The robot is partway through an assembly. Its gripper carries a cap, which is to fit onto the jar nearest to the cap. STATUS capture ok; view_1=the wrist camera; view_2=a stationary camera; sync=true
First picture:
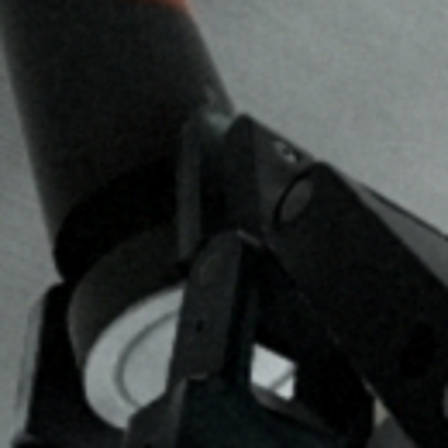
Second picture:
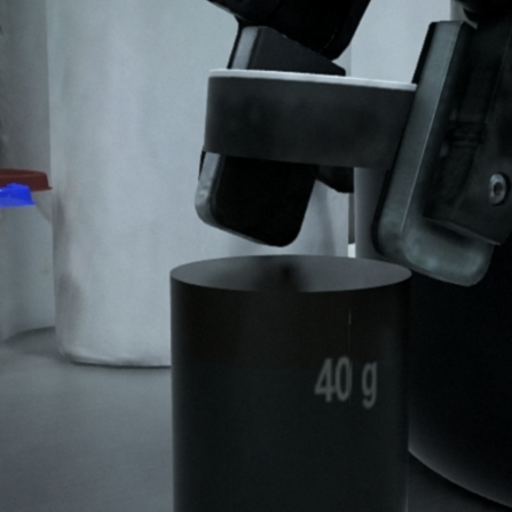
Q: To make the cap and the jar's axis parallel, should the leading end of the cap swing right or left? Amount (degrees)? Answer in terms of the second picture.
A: Right, 4 degrees
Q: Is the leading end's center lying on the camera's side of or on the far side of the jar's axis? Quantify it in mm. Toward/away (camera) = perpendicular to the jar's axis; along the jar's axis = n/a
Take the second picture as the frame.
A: Camera's side, 0.5 mm
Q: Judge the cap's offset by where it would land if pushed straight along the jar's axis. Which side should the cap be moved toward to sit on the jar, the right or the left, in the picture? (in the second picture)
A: left
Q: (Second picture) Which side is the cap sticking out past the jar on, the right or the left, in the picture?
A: right
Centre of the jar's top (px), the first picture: [166, 236]
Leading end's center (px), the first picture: [191, 300]
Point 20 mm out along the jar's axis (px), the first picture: [197, 327]
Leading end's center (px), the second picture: [326, 160]
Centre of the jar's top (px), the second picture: [291, 270]
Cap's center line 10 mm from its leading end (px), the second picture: [331, 99]
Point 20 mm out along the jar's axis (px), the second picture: [291, 150]
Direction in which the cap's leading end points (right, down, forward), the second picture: [-0.08, 0.99, 0.11]
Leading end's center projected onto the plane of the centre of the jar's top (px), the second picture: [326, 270]
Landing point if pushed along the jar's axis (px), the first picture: [162, 216]
